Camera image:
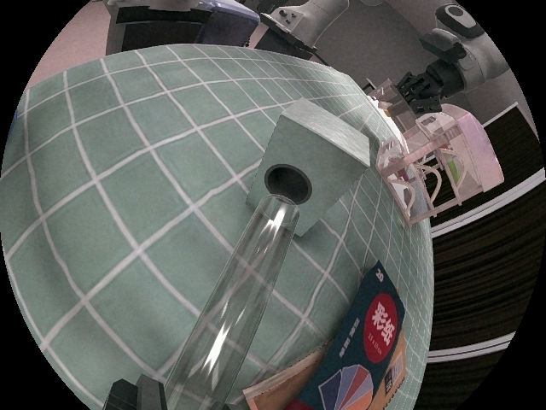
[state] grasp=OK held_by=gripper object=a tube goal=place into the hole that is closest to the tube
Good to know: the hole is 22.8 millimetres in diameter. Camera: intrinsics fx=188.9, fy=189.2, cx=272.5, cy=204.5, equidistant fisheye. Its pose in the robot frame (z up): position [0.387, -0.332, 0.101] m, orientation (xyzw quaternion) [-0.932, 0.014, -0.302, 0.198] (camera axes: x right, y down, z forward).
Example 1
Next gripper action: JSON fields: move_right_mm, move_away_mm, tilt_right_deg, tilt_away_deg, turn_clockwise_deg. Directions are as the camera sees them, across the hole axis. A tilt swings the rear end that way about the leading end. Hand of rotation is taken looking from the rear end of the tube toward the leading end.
{"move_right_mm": -2.5, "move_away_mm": 1.9, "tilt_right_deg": -4, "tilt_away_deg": 1, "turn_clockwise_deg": 0}
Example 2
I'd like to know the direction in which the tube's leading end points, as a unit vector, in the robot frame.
[0.58, 0.82, -0.03]
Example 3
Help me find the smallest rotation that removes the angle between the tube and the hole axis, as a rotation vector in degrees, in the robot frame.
[1, -1, -3]
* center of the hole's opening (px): (287, 185)
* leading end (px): (279, 210)
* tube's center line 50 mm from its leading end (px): (230, 317)
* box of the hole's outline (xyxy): [267, 167, 308, 202]
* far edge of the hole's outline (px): (280, 198)
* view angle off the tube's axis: 50 degrees
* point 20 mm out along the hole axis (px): (272, 212)
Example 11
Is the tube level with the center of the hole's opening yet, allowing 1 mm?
no
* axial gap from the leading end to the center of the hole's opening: 18 mm
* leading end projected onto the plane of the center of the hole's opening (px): (292, 185)
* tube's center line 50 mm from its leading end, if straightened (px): (222, 313)
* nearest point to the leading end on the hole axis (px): (273, 209)
